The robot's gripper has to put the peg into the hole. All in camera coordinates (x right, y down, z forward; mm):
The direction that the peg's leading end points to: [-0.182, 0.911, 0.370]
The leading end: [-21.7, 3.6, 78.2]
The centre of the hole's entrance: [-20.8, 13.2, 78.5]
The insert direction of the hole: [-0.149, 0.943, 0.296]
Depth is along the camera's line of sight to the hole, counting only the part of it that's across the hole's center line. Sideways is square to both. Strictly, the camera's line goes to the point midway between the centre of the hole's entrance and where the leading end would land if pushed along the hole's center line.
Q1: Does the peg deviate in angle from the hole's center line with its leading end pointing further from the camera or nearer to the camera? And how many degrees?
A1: Further, 5°
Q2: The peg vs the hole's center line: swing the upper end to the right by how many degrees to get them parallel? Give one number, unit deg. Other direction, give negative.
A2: -1
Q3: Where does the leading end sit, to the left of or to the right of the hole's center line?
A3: Left
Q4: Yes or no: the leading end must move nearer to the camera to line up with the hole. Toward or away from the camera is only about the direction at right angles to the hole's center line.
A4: Yes
